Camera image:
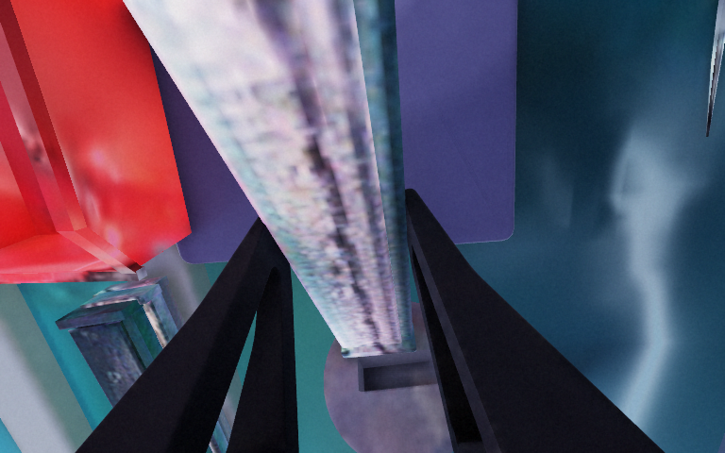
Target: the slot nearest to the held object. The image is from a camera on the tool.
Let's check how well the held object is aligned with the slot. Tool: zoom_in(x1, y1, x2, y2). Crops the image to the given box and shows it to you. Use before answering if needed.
zoom_in(300, 90, 620, 410)
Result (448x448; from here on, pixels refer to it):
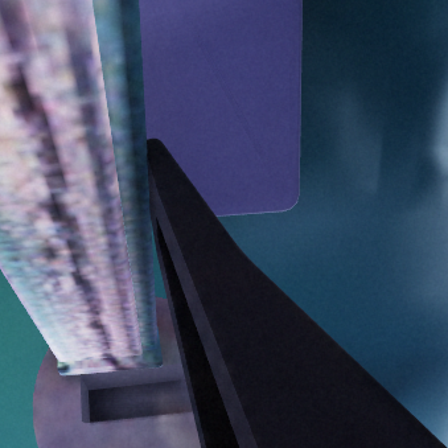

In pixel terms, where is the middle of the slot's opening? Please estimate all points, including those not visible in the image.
(137, 392)

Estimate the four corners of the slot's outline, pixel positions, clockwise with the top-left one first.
(80, 375), (189, 362), (200, 411), (81, 423)

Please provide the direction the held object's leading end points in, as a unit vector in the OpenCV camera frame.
[0.15, 0.63, 0.76]

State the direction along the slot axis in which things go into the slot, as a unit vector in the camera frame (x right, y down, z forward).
[0.18, 0.67, 0.72]

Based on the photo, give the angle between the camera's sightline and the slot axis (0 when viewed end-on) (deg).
17°

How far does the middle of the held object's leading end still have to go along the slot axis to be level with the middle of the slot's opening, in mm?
1.2 mm

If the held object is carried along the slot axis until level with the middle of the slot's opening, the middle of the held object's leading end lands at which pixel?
(110, 354)

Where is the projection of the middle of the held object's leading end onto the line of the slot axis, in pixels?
(136, 391)

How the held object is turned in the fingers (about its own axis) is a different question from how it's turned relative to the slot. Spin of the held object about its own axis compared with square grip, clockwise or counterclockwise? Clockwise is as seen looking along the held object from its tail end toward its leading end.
clockwise

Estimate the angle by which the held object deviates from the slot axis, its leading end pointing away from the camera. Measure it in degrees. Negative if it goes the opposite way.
3

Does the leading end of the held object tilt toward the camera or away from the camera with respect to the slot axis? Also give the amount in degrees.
away, 3°

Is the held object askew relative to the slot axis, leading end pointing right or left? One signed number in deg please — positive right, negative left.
-1

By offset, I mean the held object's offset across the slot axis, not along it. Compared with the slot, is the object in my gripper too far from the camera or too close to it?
It's too far from the camera.

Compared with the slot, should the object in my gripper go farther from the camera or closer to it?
It should go closer to the camera.
